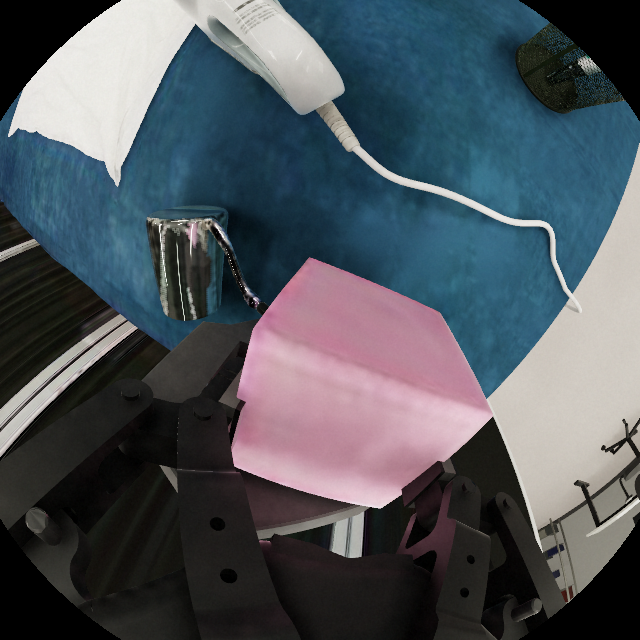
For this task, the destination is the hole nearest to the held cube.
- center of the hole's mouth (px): [275, 399]
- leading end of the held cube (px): [317, 431]
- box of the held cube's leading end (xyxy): [224, 365, 380, 509]
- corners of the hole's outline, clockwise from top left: [240, 340], [342, 382], [328, 477], [182, 418]
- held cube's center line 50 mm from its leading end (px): [363, 357]
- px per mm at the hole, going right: 1.9
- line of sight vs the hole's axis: 42.1°
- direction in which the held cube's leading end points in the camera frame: [-0.34, 0.81, 0.47]
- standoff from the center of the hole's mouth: 3 mm
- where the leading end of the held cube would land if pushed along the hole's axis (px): [316, 434]

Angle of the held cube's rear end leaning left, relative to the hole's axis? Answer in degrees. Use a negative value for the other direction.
0.2

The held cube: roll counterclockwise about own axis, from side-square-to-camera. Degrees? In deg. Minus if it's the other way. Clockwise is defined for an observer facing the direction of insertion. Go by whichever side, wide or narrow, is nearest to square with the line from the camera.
16.8

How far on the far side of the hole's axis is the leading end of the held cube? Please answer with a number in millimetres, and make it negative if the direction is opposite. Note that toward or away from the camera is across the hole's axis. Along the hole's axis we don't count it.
-9

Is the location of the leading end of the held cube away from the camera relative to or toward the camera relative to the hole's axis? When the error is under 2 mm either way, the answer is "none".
toward

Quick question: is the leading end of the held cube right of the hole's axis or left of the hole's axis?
right

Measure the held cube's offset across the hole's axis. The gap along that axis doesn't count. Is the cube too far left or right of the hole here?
right
